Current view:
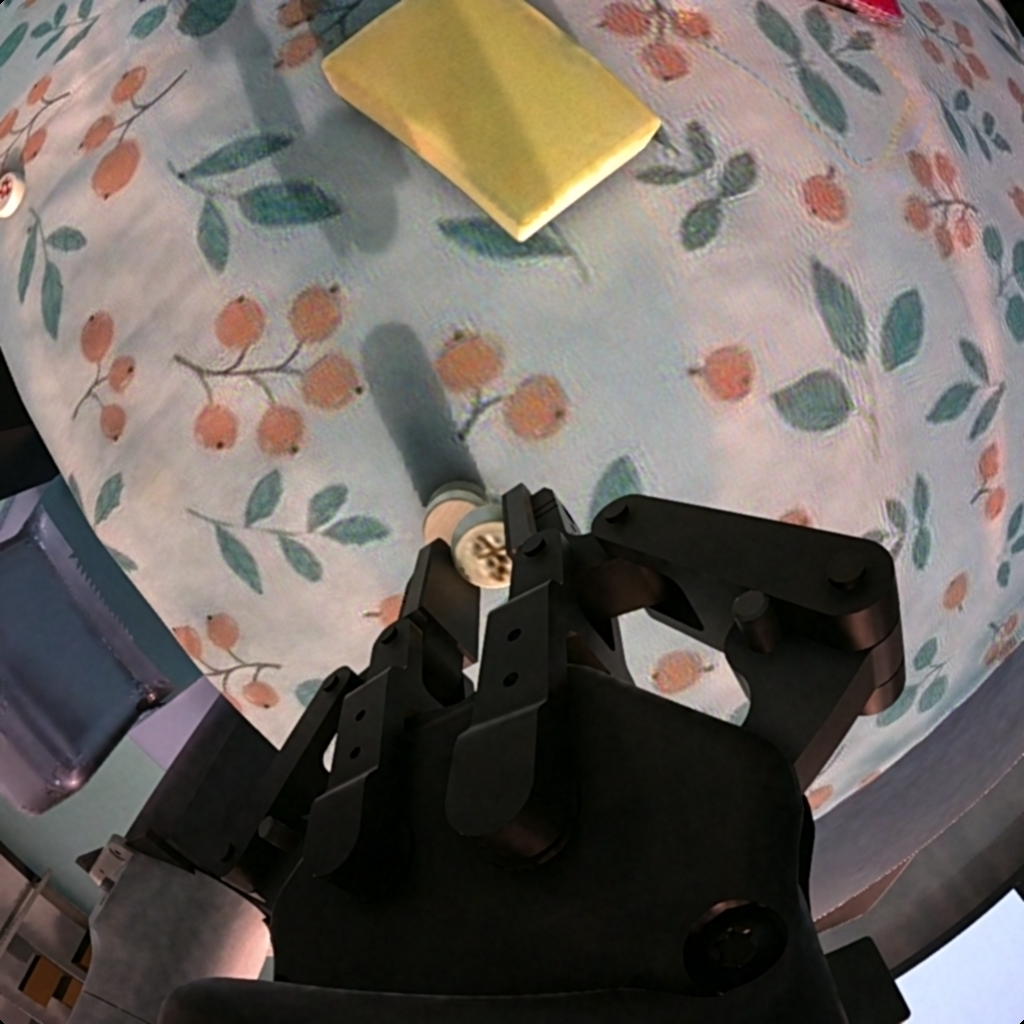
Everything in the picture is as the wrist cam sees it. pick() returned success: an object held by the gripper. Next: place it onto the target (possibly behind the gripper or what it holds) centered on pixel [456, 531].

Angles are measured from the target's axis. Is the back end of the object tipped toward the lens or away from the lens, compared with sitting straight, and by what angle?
Away from the lens, 10°
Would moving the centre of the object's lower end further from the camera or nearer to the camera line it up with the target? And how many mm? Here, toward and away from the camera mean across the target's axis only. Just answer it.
Further, 4 mm
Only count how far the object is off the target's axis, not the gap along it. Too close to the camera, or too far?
Too close.
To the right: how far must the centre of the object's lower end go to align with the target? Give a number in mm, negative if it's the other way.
-11
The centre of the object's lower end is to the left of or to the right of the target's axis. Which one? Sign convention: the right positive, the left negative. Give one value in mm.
11
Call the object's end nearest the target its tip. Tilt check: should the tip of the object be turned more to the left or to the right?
right
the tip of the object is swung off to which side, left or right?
left
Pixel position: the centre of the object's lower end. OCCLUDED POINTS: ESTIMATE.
(492,538)
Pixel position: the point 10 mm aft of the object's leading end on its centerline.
(493,555)
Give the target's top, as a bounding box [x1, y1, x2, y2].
[422, 497, 491, 563]
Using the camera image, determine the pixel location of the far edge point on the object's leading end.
(487,571)
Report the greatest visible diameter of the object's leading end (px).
78 px
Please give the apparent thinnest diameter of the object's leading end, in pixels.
67 px
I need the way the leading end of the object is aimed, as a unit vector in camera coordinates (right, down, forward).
[-0.08, -0.46, 0.89]
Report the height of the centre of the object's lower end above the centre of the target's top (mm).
16 mm
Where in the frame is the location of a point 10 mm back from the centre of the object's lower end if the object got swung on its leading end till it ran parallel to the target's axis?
(492,550)
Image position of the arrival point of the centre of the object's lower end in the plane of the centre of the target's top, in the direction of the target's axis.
(491,522)
